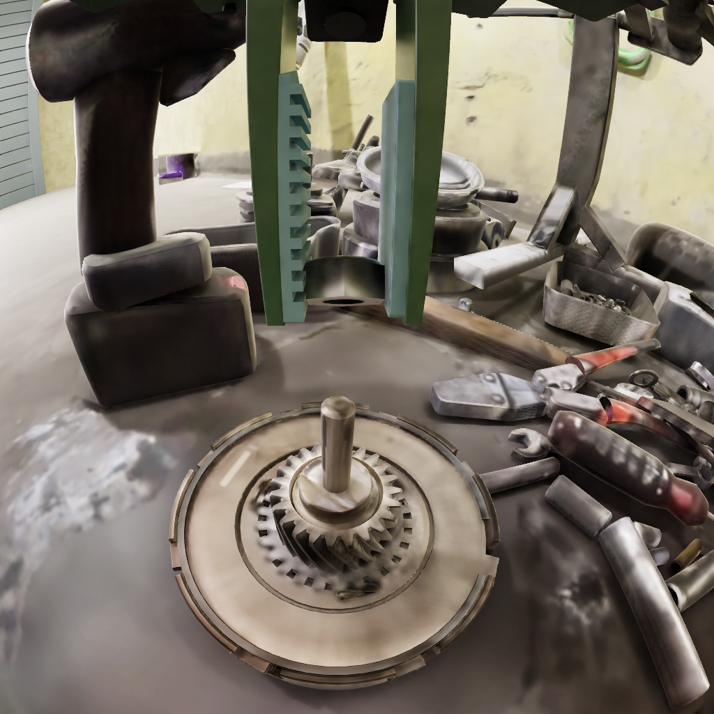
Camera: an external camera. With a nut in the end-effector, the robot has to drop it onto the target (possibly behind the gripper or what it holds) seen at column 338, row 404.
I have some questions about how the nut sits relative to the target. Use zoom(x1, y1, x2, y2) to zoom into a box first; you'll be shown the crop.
zoom(230, 190, 470, 430)
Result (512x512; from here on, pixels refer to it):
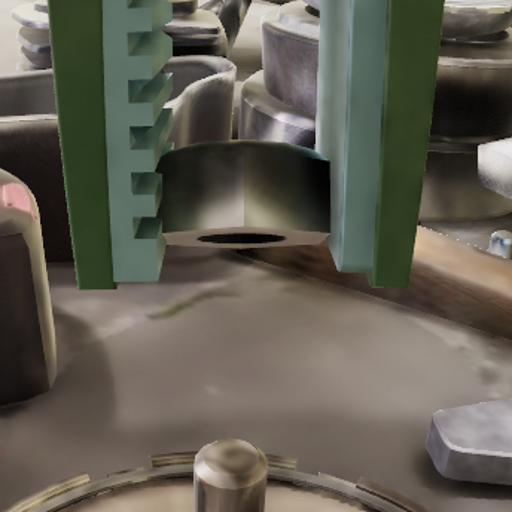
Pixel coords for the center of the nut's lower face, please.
(242,238)
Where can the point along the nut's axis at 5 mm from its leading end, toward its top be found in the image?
(241,190)
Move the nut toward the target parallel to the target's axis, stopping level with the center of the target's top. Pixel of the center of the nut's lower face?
(232,455)
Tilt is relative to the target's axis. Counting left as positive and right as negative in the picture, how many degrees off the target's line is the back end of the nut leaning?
3°
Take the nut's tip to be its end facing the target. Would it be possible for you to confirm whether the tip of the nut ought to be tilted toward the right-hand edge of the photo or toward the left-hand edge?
It ought to be tilted toward the left-hand edge.
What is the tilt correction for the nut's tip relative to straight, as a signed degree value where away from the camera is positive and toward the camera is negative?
+32°
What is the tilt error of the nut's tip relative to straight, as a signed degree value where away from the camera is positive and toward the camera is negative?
-32°
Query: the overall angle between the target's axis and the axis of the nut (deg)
33°
